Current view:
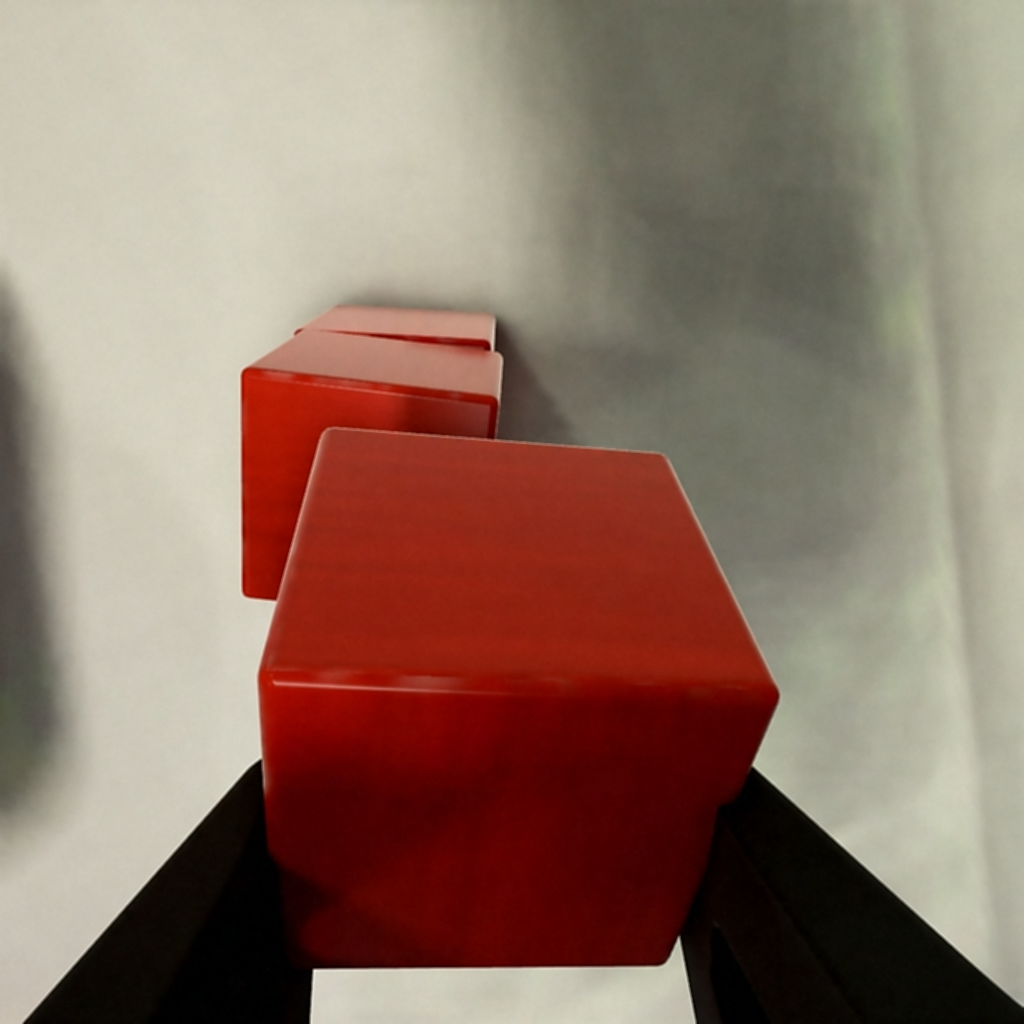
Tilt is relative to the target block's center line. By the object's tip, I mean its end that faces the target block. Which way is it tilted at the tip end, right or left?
left
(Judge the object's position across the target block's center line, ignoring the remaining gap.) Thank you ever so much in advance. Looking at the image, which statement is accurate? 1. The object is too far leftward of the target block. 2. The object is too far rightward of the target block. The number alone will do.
2
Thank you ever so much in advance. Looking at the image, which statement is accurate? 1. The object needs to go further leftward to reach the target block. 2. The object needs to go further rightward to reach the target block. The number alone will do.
1
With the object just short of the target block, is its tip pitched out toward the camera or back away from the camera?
Out toward the camera
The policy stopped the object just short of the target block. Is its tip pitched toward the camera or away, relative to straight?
Its tip is pitched toward the camera.
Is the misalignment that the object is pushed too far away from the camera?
No
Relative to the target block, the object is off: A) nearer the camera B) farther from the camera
A
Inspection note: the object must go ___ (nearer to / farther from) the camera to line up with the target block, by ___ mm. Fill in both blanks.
Farther from, 6 mm
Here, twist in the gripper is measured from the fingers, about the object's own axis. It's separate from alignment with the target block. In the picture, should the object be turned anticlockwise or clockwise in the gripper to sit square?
anticlockwise
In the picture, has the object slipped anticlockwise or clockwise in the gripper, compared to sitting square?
clockwise
